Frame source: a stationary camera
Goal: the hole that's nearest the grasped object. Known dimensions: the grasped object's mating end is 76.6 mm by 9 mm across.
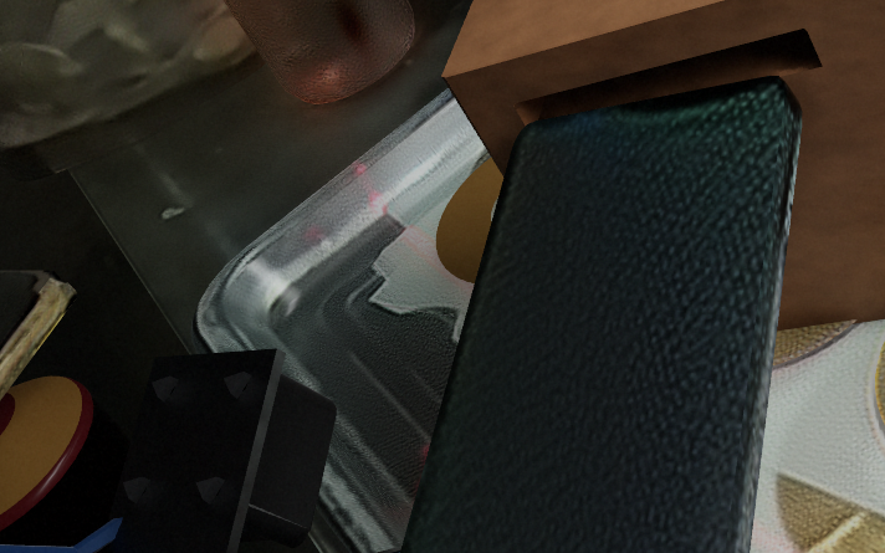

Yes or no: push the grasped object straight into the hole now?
No. Tilt the grasped object's rear end 15.2° closer to the camera, pivoting on its leading end. Turn it 2.5° clockwise, as seen from its rear end. Then guide it straight in.
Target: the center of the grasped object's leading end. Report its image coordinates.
[655, 106]
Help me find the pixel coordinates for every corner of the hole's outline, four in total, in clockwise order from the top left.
[512, 104], [805, 27], [822, 66], [532, 137]
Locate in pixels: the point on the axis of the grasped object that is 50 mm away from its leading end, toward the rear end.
[618, 282]
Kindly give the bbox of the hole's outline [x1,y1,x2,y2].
[512, 27, 822, 137]
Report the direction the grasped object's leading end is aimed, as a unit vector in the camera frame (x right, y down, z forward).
[0.24, -0.82, 0.52]
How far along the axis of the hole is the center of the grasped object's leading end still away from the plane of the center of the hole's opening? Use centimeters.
0.89 cm
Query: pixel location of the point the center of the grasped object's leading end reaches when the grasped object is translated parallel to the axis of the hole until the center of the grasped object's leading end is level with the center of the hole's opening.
[660, 84]
